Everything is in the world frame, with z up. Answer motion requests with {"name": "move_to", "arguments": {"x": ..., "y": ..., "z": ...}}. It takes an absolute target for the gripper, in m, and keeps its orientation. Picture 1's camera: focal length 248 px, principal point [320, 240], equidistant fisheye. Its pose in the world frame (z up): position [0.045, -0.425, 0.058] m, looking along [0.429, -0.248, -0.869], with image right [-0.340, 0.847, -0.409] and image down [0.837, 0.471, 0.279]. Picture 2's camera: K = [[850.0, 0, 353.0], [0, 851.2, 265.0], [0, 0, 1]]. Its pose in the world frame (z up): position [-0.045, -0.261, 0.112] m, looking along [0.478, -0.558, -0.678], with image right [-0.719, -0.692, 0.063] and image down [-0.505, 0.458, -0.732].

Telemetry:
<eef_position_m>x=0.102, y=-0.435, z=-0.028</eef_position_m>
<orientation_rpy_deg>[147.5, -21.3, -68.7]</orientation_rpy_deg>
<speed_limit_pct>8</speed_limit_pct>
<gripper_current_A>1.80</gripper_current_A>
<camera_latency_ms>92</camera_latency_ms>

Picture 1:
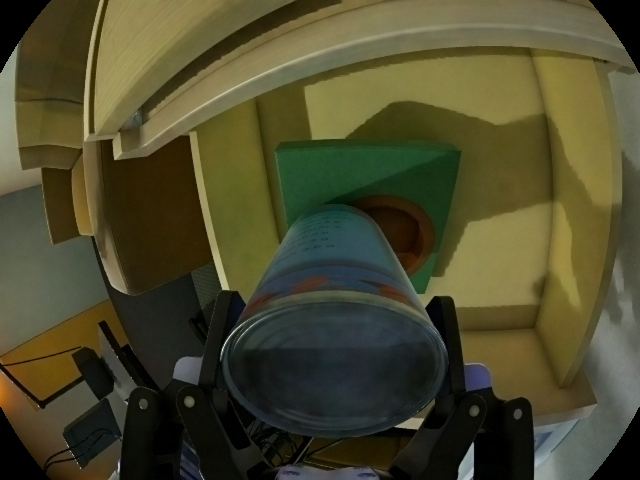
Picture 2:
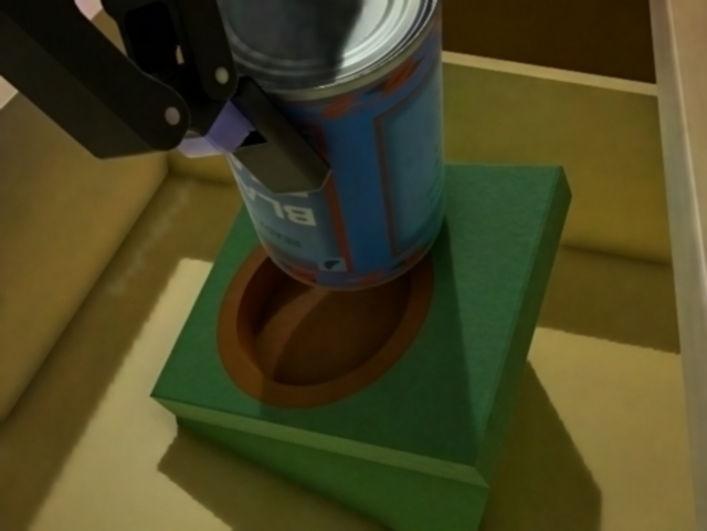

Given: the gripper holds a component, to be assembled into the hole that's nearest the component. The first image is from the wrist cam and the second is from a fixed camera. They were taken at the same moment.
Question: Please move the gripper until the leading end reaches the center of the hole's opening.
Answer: {"name": "move_to", "arguments": {"x": 0.092, "y": -0.411, "z": -0.055}}
